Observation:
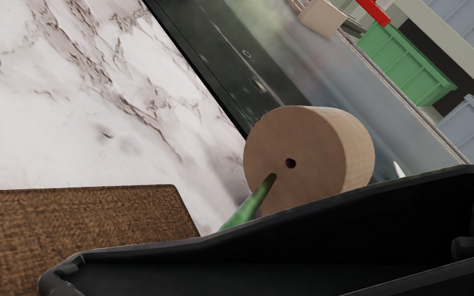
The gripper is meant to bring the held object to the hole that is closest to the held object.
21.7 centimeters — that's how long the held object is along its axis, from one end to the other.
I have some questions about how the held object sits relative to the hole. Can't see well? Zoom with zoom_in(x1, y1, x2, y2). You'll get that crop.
zoom_in(230, 120, 330, 220)
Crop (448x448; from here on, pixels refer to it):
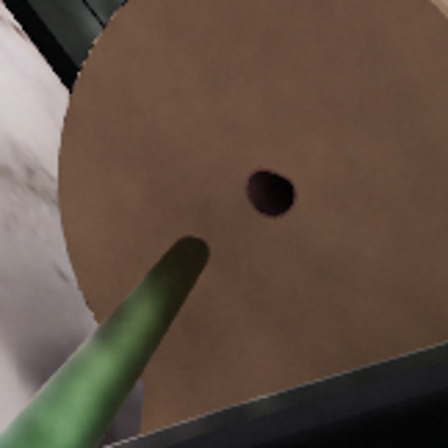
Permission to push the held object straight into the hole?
No. Tilt the held object's tail end 15 deg up in the image and 13 deg away from the camera, pivoting on its leading end. Move the held object 0.003 m up in the image. Then guide it straight in.
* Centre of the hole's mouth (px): (270, 194)
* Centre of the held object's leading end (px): (195, 246)
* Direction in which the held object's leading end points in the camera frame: [0.31, -0.27, 0.91]
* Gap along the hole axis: 0.015 m
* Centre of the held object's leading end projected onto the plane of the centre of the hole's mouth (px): (279, 225)
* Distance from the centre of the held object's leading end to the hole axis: 0.003 m
